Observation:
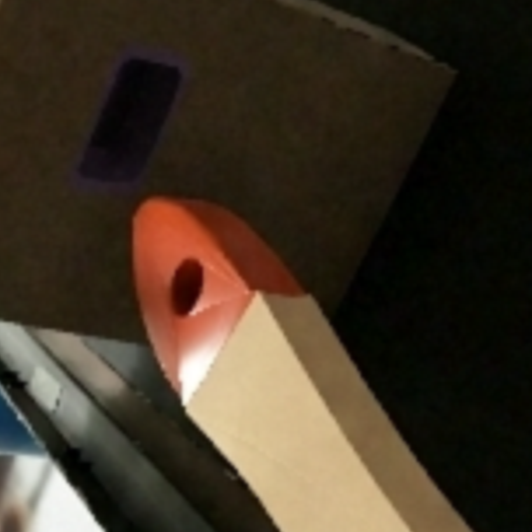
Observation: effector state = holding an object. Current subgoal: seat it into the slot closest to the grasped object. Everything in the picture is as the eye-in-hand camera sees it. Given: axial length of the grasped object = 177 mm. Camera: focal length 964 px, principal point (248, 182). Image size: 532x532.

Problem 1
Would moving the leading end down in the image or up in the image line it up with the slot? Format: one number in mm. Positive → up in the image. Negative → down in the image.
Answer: 7.4
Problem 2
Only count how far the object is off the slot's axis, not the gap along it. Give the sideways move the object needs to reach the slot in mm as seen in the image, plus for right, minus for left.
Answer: +1.6 mm
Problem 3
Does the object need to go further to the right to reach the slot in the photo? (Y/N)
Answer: Y
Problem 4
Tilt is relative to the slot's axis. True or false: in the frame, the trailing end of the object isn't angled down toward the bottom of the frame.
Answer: False
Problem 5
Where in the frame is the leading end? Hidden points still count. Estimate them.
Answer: (156, 209)
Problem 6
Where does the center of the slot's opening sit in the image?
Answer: (131, 123)
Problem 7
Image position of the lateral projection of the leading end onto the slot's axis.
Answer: (164, 167)
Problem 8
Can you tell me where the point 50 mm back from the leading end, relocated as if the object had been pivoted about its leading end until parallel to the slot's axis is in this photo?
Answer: (282, 392)
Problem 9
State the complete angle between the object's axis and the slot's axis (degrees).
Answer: 9.2 deg
